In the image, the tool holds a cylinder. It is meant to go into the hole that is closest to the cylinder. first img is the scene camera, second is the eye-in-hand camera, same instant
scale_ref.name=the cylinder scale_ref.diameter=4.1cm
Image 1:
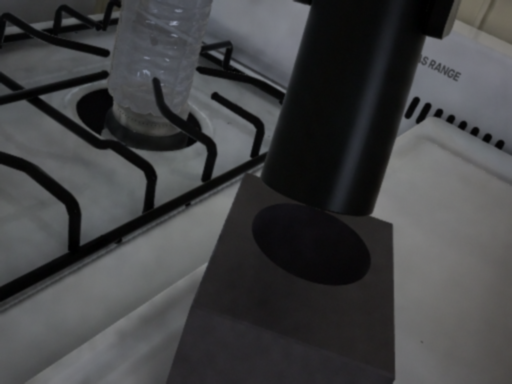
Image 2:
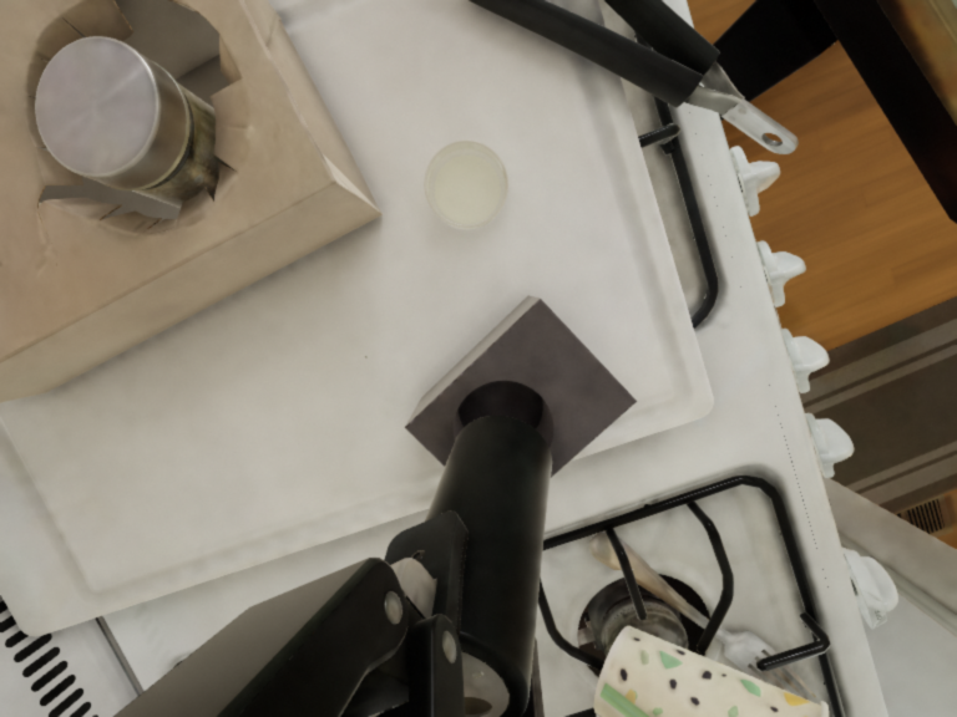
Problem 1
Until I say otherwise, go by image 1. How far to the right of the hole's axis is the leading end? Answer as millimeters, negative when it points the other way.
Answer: -5.0

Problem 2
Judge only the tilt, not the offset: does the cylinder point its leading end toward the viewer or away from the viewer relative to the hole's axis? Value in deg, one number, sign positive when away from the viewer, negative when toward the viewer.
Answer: -17

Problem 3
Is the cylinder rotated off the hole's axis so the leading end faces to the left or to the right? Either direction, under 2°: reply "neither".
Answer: Right

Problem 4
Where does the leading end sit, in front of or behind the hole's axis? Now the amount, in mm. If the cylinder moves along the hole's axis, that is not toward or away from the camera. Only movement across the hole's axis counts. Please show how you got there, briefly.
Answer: Image 1: leading end at [315, 195], hole at [311, 241]
Image 2: leading end at [501, 457], hole at [503, 429]
Let g be the gap along the axis, d the offset away from image 1's camera, and s the offset to the right in image 1
s ≈ -5.0 mm
In image 1 it looks 15.4 mm out along the axis: 0.83 g + 0.56 d + 0.01 s = 15.4
In image 2 it looks -2.1 mm across the axis (right is positive): -0.87 d - 0.5 s = -2.1
Solving: g = 15.0 mm, d = 5.3 mm
Final answer: Behind, 5.3 mm
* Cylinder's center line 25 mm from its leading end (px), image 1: [337, 126]
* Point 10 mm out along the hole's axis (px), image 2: [504, 437]
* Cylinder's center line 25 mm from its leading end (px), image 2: [491, 498]
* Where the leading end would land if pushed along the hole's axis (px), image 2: [500, 445]
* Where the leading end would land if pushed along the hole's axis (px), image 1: [302, 228]

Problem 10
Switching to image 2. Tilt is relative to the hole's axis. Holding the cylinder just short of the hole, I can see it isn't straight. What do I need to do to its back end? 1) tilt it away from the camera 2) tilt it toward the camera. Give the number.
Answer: 2

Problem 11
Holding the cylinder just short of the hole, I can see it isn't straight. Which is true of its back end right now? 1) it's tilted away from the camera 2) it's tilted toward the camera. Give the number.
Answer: 1
